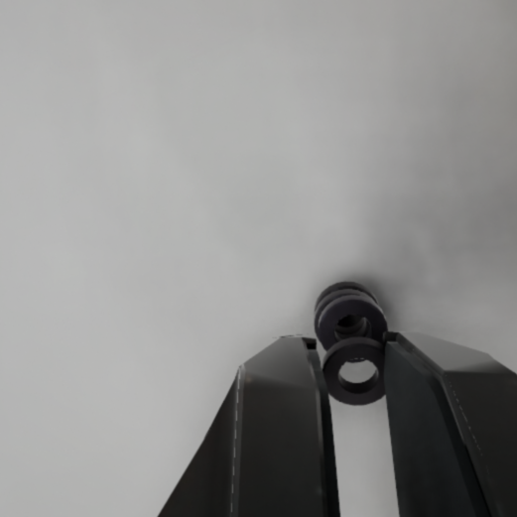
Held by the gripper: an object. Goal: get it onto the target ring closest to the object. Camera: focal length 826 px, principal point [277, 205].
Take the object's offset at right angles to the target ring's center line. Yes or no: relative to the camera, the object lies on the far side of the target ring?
Yes
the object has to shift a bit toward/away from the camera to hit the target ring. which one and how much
toward, 2.5 mm
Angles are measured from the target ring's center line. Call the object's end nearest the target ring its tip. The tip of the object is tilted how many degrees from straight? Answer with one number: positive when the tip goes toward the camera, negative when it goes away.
+5°
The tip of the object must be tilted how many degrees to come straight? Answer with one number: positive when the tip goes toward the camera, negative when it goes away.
-5°
